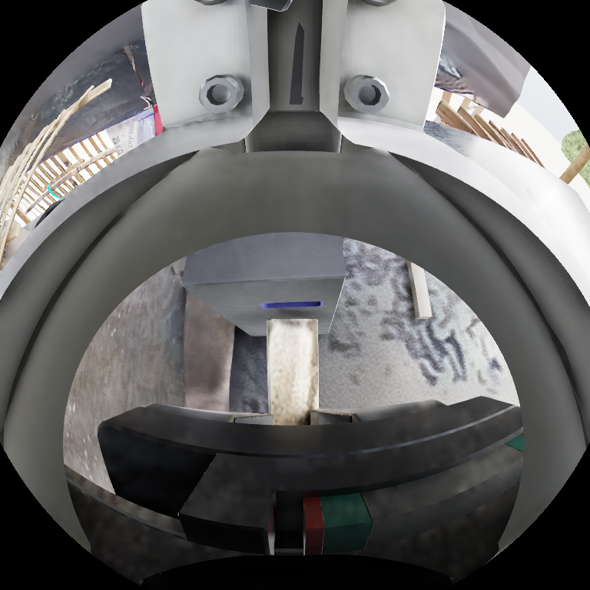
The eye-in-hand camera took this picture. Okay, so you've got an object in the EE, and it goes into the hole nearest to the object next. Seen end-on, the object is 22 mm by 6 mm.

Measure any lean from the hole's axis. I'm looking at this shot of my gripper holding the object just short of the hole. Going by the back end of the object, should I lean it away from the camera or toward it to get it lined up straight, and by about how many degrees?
Toward the camera, 13°
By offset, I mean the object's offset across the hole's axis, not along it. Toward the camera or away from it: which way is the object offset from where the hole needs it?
Away
